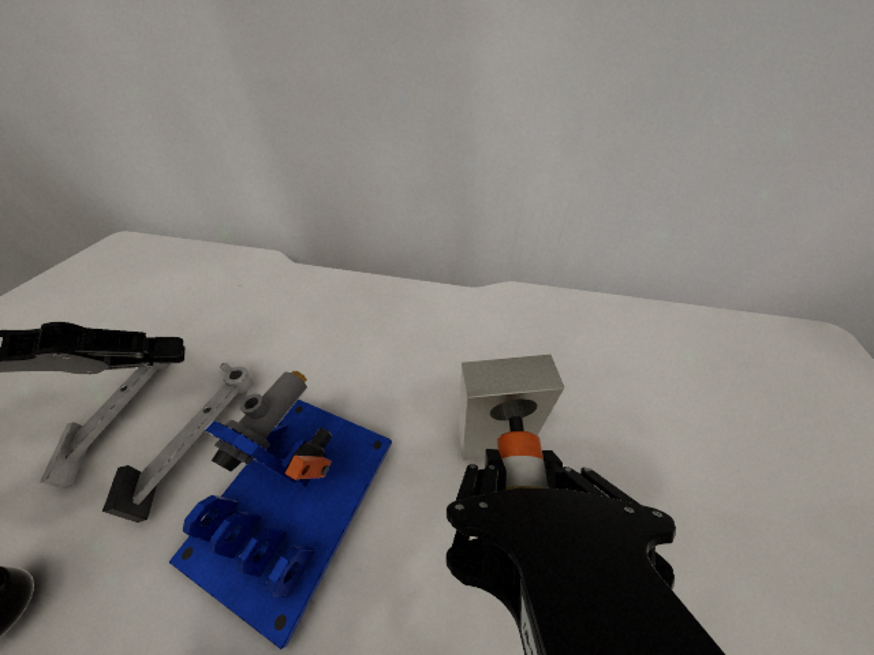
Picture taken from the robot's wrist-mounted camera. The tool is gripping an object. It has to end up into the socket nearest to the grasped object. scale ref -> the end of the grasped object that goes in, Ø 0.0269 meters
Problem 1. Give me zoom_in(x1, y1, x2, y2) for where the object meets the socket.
zoom_in(430, 390, 580, 540)
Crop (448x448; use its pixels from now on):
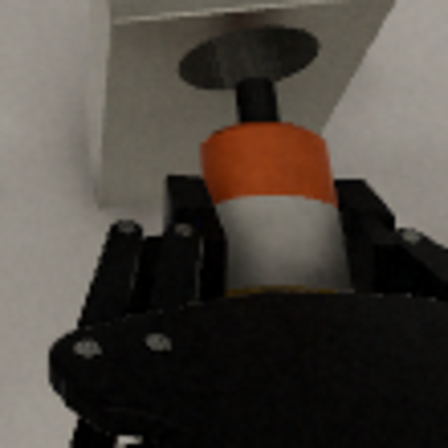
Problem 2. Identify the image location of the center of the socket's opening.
(248, 60)
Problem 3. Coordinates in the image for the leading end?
(254, 84)
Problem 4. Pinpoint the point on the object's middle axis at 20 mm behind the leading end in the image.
(265, 175)
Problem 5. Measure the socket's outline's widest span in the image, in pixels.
144 px
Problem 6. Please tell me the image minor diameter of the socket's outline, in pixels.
59 px
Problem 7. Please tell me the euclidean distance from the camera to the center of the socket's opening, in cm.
21.4 cm
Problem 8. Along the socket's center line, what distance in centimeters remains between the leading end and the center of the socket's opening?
0.46 cm
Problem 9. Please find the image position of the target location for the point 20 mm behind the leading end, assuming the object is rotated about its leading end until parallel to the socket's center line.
(278, 173)
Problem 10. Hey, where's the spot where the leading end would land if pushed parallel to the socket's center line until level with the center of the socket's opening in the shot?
(249, 65)
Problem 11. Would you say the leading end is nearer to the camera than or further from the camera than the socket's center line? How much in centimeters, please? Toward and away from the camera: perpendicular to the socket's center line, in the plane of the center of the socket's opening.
Unclear from this view: somewhere between 0.50 cm nearer and 0.50 cm further. A closer look or another angle would help.
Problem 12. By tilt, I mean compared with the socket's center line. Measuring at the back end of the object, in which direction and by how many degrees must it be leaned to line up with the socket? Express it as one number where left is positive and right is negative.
-7.7°
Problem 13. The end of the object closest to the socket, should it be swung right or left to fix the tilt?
It should be swung left.
